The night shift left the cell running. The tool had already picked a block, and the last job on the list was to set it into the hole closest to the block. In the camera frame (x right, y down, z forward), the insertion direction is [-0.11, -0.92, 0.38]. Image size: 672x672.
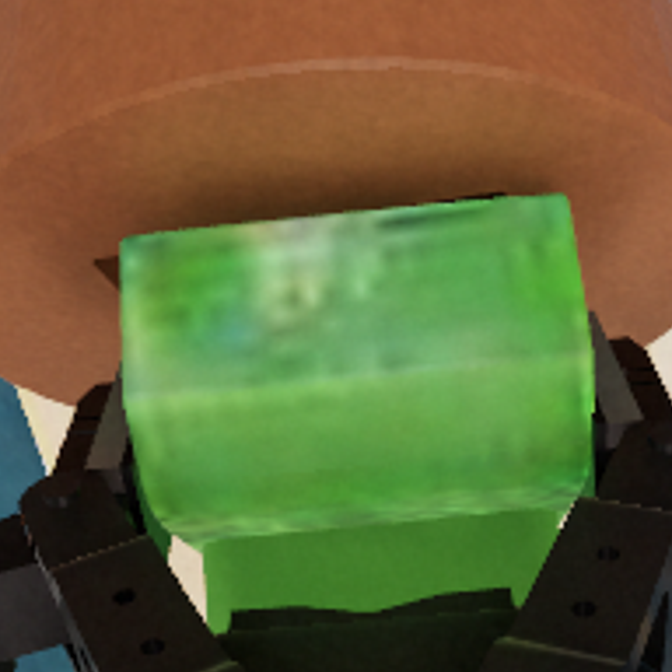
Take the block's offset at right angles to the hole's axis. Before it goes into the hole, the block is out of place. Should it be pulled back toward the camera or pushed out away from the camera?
Pushed out
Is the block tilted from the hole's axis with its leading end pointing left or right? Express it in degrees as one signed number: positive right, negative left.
0
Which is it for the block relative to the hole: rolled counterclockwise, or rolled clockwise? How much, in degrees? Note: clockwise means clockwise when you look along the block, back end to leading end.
Clockwise, 8 deg
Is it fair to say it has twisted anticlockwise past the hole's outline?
No
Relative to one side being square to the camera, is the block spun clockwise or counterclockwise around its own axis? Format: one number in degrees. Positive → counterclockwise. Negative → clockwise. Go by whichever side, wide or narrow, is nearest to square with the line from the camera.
2
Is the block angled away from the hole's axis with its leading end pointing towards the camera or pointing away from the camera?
Towards
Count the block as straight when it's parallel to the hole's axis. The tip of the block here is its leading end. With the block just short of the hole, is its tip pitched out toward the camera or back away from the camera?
Out toward the camera
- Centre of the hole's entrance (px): [335, 307]
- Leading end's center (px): [355, 290]
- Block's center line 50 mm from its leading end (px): [384, 601]
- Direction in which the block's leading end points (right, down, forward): [-0.11, -0.94, 0.31]
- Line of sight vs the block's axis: 69 deg
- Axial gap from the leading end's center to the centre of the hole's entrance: 3.0 mm
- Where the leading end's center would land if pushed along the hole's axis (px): [353, 273]
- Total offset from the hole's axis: 13.1 mm
